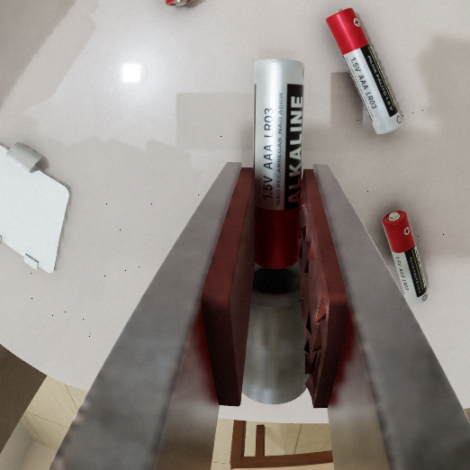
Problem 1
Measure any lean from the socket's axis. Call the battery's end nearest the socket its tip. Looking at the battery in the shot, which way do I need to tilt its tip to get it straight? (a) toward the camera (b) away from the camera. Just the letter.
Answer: b
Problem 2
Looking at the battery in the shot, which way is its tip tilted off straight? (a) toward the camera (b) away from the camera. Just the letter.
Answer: a
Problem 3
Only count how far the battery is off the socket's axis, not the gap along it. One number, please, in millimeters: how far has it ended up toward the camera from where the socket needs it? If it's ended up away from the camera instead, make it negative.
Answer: -2.2 mm
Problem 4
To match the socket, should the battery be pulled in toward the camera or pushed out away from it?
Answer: Pulled in
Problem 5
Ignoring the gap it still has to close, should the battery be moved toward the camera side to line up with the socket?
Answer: Yes
